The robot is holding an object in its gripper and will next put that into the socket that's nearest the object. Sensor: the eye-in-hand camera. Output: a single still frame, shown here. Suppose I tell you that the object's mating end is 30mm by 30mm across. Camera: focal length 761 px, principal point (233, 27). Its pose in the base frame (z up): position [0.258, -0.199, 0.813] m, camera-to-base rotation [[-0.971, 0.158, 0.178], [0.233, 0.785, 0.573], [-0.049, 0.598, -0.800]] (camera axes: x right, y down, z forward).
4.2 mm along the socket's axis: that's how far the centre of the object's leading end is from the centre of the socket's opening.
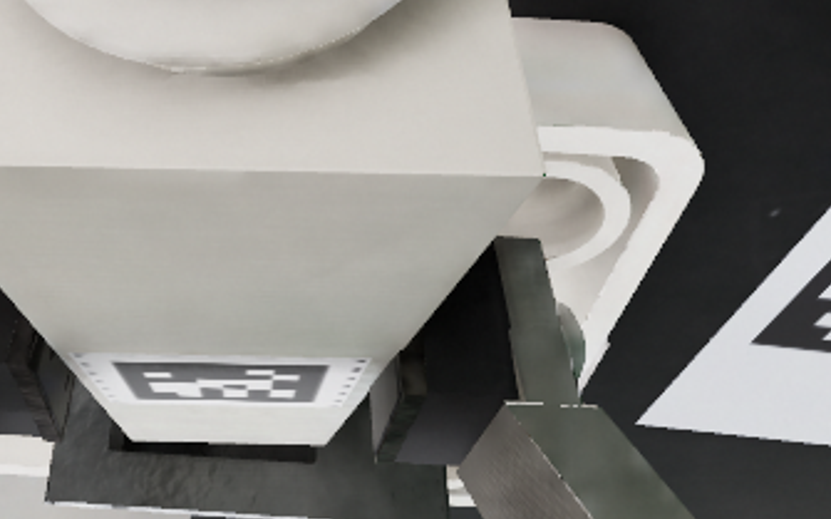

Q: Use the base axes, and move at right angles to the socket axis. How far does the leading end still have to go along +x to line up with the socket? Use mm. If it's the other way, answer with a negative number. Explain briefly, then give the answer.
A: Move right ≈ -2.0 mm, along [-0.97, 0.24, -0.05]
Move toward the bottom of the picture ≈ 0.2 mm, along [0.04, 0.37, 0.93]
x: -2.0 × -0.97 + 0.2 × 0.04 = 1.9 mm
Answer: +1.9
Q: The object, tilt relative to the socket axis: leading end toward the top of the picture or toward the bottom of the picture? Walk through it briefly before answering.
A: Leading end at (230, 339)
50 mm back along its center line: (229, 232)
If it were straight, that would be at (230, 258)
The difference has a component of 26.9 px toward the top of the picture
At about 9.22 px/mm, that's 26.9 / 9.22 = 2.9 mm
Its back end leans asin(2.9 / 50) = 3° that way, so its leading end points toward the bottom of the picture
Answer: Down
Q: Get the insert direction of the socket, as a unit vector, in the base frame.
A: [0.24, 0.90, -0.37]
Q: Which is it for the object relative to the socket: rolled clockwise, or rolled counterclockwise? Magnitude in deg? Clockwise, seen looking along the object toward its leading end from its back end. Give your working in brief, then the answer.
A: Across its leading end, its midline runs from (139, 337) to (322, 341)
Matched to the socket, that would run from (139, 333) to (322, 344)
So it's rolled about 2° counterclockwise
Answer: 2° counterclockwise
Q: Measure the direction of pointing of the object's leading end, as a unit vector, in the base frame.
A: [0.24, 0.92, -0.31]
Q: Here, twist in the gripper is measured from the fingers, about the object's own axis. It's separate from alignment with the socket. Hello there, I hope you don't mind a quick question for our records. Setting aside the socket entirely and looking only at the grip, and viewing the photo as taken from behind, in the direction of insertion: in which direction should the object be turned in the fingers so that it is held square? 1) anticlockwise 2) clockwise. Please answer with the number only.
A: 2
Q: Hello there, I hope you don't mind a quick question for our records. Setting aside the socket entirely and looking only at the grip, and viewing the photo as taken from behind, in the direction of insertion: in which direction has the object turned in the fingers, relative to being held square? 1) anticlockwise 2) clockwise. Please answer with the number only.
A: 1
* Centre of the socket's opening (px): (218, 345)
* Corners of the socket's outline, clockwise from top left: (133, 242), (316, 252), (316, 464), (107, 450)
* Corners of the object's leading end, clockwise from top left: (147, 247), (318, 250), (326, 445), (130, 440)
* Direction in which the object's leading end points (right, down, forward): [0.00, 0.57, 0.82]
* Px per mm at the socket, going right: 5.9
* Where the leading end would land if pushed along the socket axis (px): (230, 343)
